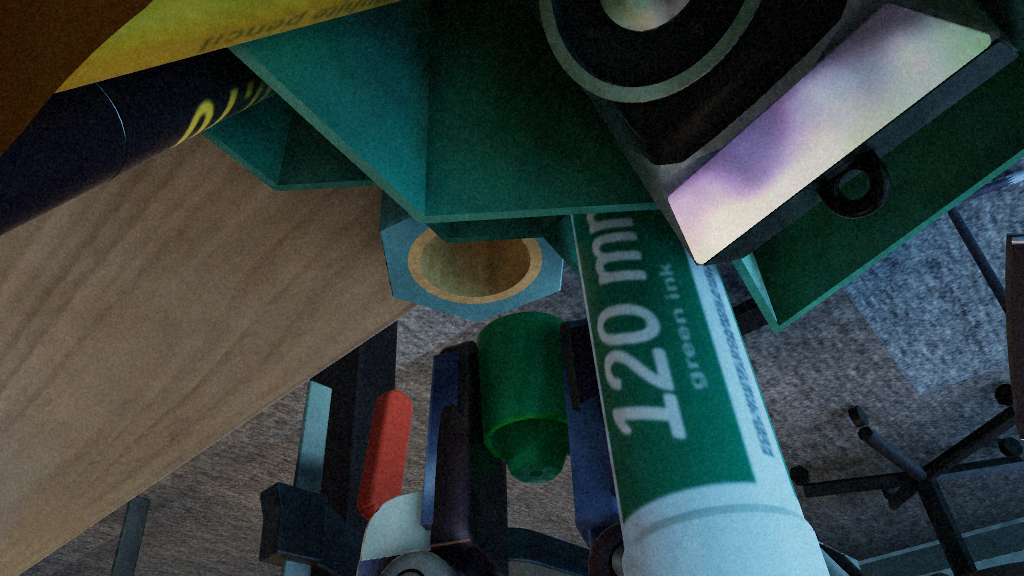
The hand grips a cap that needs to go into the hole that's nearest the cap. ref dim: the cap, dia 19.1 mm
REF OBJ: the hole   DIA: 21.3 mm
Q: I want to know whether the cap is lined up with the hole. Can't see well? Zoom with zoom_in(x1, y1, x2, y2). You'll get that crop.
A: zoom_in(260, 100, 670, 510)
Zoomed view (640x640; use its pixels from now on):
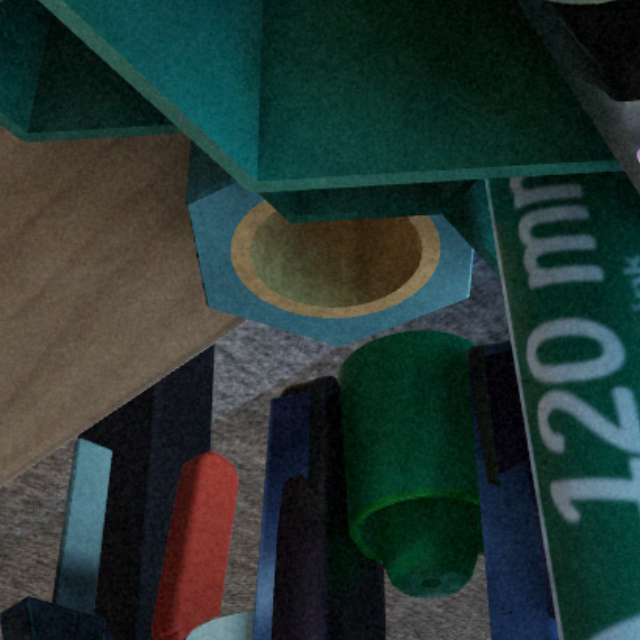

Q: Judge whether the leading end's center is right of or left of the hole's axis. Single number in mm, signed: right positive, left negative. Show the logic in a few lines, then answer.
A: Leading end at [415, 377], hole at [336, 254]
Gap along the axis ≈ 13.6 mm
Pushed straight in, it lands at [408, 290]
Its miss has a component of 70.5 px right
Scale that way ≈ 7.92 px/mm
Offset = 70.5 / 7.92 = 8.9 mm
Answer: 8.9

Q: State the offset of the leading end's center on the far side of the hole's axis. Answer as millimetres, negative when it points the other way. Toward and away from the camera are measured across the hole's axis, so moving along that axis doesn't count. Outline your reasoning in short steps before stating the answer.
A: Leading end at [415, 377], hole at [336, 254]
Gap along the axis ≈ 13.6 mm
Pushed straight in, it lands at [408, 290]
Its miss has a component of 40.0 px farther from the camera
Scale that way ≈ 5.06 px/mm
Offset = 40.0 / 5.06 = 7.9 mm
Answer: 7.9

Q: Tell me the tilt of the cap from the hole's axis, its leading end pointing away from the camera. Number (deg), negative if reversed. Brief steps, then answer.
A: If it were straight, the cap would be seen about 56° from end-on
It's seen about 55° from end-on
Its tail end leans 56 - 55 = 1° closer to the camera, so its leading end points farther from the camera
Answer: 1

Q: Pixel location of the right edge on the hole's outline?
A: [422, 249]

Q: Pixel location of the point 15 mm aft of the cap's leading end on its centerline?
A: [424, 485]

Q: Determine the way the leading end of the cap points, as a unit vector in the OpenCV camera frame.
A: [-0.05, -0.77, 0.64]
